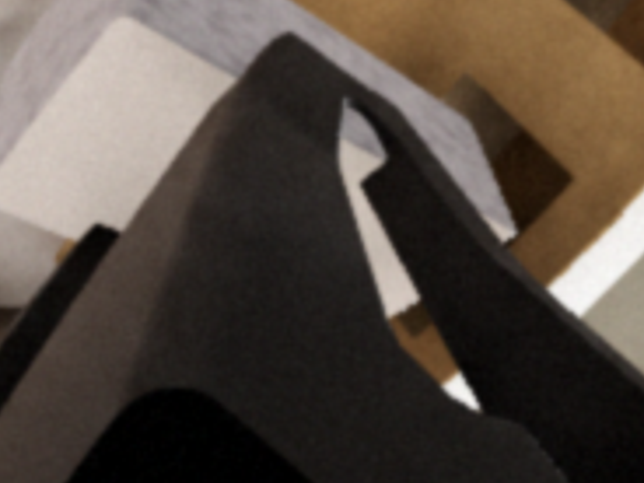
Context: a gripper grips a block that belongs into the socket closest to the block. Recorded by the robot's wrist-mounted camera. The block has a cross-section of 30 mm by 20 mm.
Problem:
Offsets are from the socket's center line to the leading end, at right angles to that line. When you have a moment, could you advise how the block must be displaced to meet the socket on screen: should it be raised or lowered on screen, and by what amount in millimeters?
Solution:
Raised, 4.5 mm
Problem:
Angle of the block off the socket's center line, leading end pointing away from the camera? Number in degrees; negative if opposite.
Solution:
-16
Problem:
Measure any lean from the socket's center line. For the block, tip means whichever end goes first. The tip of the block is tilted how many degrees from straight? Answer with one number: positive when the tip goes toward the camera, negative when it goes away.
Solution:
+16°
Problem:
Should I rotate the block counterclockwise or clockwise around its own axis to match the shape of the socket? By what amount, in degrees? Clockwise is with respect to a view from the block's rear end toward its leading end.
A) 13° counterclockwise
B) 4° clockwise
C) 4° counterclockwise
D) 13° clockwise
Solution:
A
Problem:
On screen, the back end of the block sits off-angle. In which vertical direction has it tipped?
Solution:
Up
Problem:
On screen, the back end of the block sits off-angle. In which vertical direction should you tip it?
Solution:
Down
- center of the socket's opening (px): (441, 205)
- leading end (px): (416, 233)
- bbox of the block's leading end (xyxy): [333, 123, 521, 340]
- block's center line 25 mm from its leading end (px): (286, 171)
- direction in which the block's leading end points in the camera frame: [0.70, 0.45, 0.56]
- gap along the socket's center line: 5.2 mm
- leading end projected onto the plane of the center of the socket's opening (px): (432, 235)
